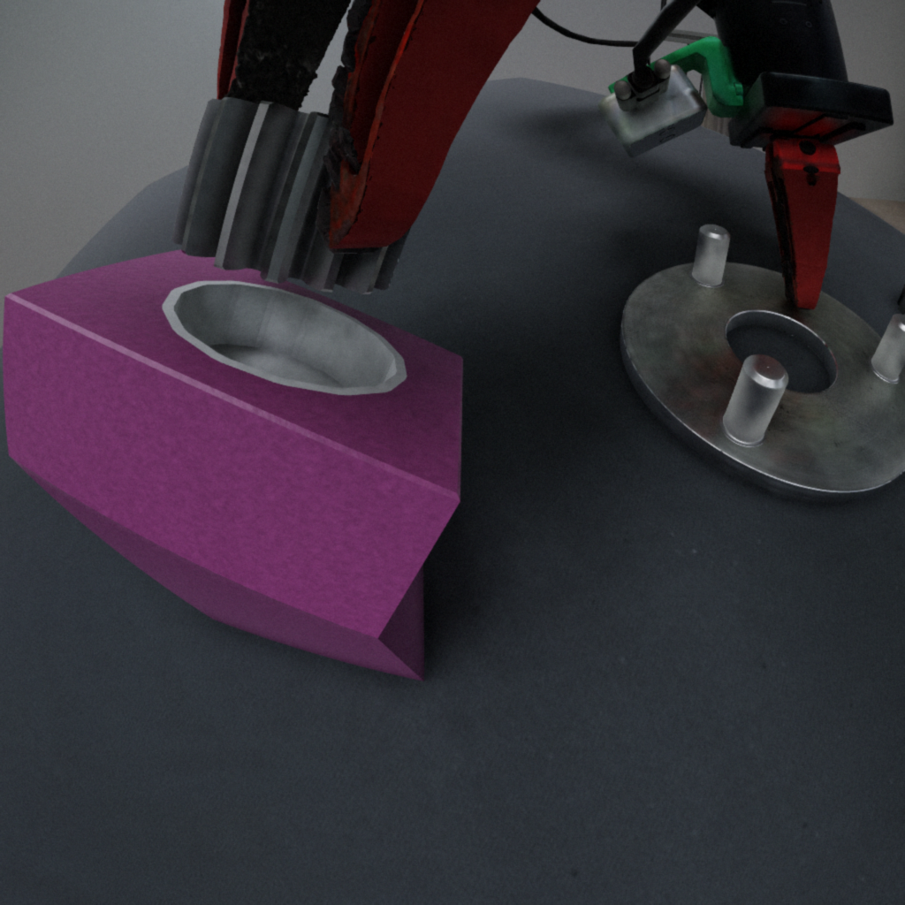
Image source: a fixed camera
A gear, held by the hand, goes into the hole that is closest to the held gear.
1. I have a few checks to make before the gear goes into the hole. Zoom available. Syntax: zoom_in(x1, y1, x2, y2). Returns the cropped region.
zoom_in(0, 30, 550, 580)
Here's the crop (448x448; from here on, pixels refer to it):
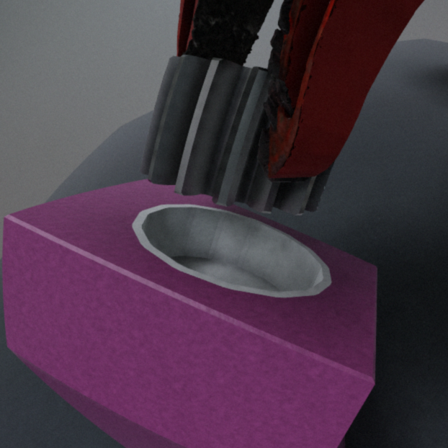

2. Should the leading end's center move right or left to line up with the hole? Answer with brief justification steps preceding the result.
Leading end at [230, 184], hole at [235, 242]
Gap along the axis ≈ 12.5 mm
Pushed straight in, it lands at [213, 233]
Its miss has a component of 23.6 px left
Scale that way ≈ 4.08 px/mm
Offset = 23.6 / 4.08 = 5.8 mm
=> right

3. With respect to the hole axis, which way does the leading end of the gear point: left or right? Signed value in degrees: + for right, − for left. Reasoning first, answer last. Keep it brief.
Leading end at [230, 184]
20 mm back along its center line: [256, 101]
If it were straight, that would be at [262, 103]
The difference has a component of 6.9 px left
At about 4.43 px/mm, that's 6.9 / 4.43 = 1.6 mm
Its back end leans asin(1.6 / 20) = 5° that way, so its leading end points right
=> +5
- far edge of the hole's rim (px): [241, 216]
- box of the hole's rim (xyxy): [142, 207, 322, 291]
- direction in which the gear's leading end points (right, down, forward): [-0.36, 0.81, 0.46]
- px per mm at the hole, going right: 4.1
